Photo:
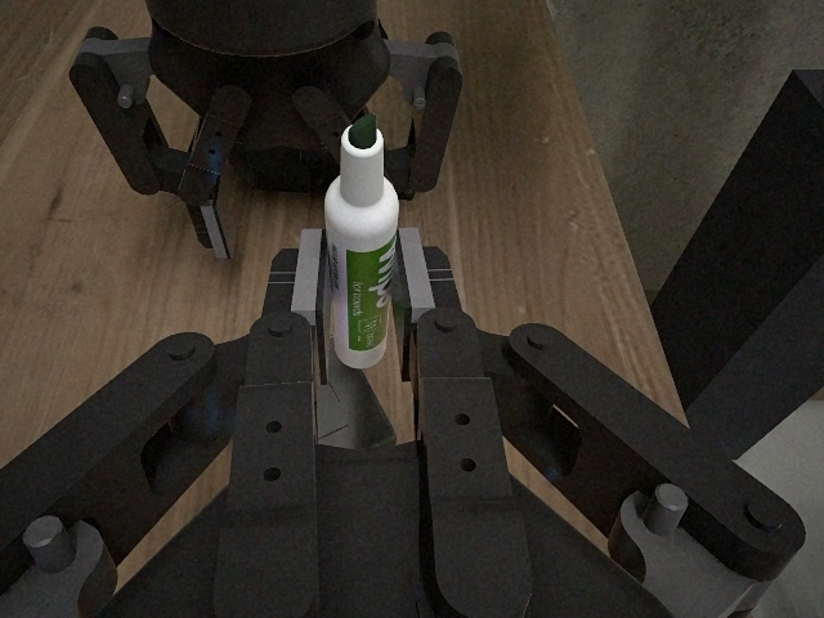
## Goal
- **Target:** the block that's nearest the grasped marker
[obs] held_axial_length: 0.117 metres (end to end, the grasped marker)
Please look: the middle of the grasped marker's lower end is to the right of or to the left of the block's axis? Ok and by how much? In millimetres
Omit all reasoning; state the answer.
right, 23 mm
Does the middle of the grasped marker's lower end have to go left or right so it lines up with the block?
left
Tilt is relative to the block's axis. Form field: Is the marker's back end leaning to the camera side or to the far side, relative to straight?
The back end leans 13° to the camera side.
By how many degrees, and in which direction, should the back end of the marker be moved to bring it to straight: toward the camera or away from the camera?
13°, away from the camera
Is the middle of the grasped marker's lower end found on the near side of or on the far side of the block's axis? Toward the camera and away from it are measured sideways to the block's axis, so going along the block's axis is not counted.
far side
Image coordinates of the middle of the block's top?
(304, 406)
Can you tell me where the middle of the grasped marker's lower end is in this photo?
(360, 344)
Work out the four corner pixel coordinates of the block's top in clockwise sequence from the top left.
(214, 378), (341, 329), (398, 436), (259, 499)
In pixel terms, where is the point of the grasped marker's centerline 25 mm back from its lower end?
(360, 317)
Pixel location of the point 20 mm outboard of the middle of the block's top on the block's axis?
(299, 379)
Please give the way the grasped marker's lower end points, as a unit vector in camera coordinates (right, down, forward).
[-0.08, 0.40, 0.91]
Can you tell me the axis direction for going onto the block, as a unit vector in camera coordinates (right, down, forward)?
[-0.05, 0.60, 0.80]
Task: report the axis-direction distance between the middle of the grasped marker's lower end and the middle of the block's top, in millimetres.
29 mm
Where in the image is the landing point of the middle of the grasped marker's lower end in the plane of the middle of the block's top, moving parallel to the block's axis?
(361, 385)
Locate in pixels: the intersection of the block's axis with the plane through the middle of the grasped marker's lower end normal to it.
(296, 366)
